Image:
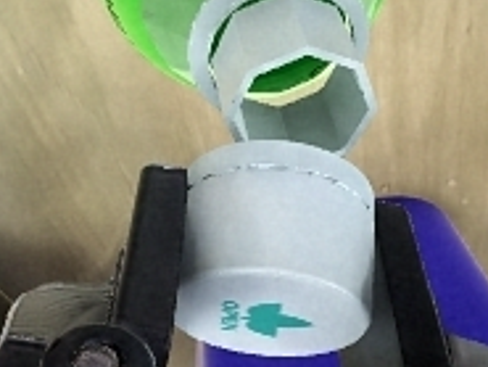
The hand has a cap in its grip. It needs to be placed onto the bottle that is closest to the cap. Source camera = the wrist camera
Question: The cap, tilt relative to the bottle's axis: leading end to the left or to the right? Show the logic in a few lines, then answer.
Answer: Leading end at (276,195)
20 mm back along its center line: (266,315)
If it were straight, that would be at (302,294)
The difference has a component of 42.6 px to the left
At about 7.18 px/mm, that's 42.6 / 7.18 = 5.9 mm
Its rear end leans asin(5.9 / 20) = 17° that way, so its leading end points to the right
Answer: Right

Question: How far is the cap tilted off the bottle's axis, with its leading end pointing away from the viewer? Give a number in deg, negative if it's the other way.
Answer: -12

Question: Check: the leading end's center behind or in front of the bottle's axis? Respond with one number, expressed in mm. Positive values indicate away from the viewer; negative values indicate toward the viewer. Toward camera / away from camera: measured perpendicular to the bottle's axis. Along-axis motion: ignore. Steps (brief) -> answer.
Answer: Leading end at (276,195), bottle at (301,114)
Gap along the axis ≈ 9.7 mm
Pushed straight on, it lands at (266,156)
Its miss has a component of 30.0 px away from the viewer
Scale that way ≈ 4.78 px/mm
Offset = 30.0 / 4.78 = 6.3 mm
Answer: +6.3

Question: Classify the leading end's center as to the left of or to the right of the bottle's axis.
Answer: Left
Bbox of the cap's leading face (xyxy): [182, 138, 373, 242]
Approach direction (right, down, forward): [-0.14, -0.68, 0.72]
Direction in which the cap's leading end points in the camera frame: [0.10, -0.85, 0.52]
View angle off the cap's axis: 58 degrees
